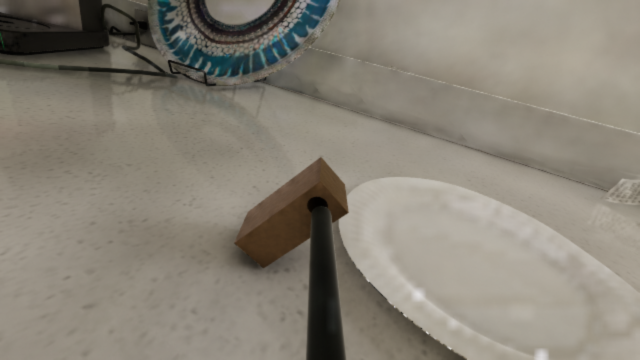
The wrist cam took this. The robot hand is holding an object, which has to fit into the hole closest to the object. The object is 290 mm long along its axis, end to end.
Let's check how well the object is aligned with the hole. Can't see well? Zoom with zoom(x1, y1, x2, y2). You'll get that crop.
zoom(270, 170, 370, 270)
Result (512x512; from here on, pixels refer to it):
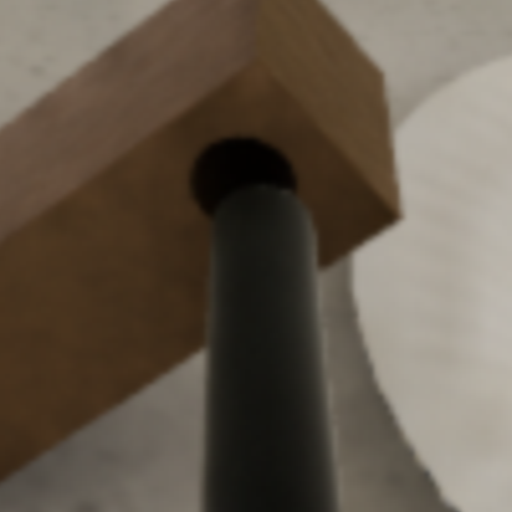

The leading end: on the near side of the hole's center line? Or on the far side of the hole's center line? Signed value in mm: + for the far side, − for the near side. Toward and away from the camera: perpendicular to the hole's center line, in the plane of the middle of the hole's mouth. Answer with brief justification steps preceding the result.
Leading end at (262, 229), hole at (243, 183)
Gap along the axis ≈ 9.5 mm
Pushed straight in, it lands at (263, 178)
Its miss has a component of 6.2 px to the near side
Scale that way ≈ 8.37 px/mm
Offset = 6.2 / 8.37 = 0.7 mm
So: -0.7

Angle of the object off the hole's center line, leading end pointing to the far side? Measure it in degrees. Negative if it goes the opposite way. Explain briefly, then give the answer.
If it were straight, the object would be seen about 33° from end-on
It's seen about 27° from end-on
Its rear end leans 33 - 27 = 6° to the near side, so its leading end points to the far side
So: 6

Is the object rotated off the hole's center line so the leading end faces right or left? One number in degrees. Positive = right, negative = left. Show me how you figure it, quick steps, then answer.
Leading end at (262, 229)
30 mm back along its center line: (265, 406)
If it were straight, that would be at (258, 442)
The difference has a component of 5.5 px right
At about 12.9 px/mm, that's 5.5 / 12.9 = 0.4 mm
Its rear end leans asin(0.4 / 30) = 1° that way, so its leading end points left
So: -1

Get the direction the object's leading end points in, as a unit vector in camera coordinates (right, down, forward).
[0.00, -0.34, 0.94]

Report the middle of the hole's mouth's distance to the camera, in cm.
15.1 cm

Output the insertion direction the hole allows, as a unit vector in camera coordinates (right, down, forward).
[0.02, -0.44, 0.90]

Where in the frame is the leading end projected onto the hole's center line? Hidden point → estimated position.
(241, 235)
